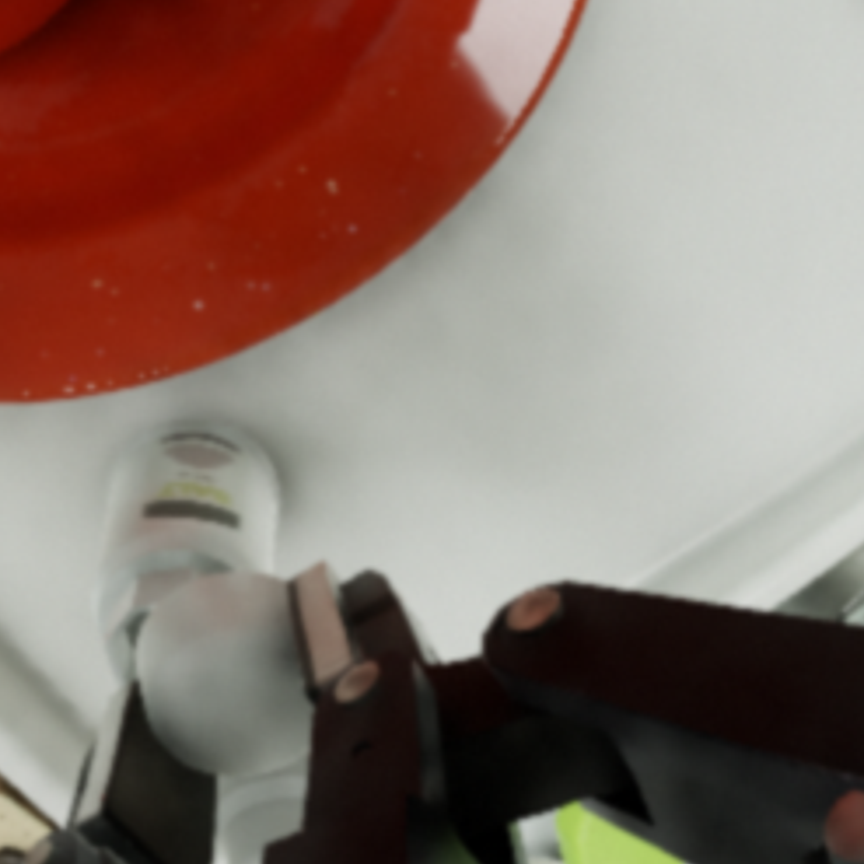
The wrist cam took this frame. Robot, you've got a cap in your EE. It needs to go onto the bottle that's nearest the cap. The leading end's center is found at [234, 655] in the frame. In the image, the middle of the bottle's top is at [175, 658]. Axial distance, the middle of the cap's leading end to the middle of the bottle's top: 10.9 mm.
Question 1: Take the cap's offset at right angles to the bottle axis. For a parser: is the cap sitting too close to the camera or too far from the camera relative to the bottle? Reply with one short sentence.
It is too close to the camera.

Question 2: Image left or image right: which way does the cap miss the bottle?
Image right

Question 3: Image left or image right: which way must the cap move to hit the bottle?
Image left

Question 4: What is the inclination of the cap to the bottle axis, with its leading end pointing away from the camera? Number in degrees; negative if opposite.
1.0
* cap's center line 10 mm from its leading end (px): [241, 694]
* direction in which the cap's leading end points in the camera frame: [-0.15, -0.38, 0.91]
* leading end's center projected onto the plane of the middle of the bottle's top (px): [234, 617]
